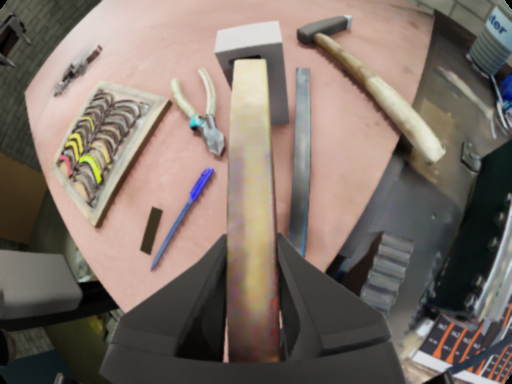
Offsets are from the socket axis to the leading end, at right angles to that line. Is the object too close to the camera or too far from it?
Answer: Too close
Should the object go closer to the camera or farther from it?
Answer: Farther
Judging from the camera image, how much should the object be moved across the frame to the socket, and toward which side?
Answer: 1.8 mm toward the left
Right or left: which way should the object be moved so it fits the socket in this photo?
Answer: left
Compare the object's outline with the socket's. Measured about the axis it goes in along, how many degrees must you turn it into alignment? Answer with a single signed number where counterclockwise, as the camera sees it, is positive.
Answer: +10 degrees
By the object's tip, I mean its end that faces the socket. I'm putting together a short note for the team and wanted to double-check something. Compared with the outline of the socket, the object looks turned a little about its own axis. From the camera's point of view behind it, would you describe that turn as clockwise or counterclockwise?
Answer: Clockwise
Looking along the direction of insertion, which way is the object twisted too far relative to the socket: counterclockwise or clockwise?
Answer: clockwise
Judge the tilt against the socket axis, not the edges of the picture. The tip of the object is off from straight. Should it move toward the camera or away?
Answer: toward
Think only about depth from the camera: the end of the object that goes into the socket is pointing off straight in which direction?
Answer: Away from the camera
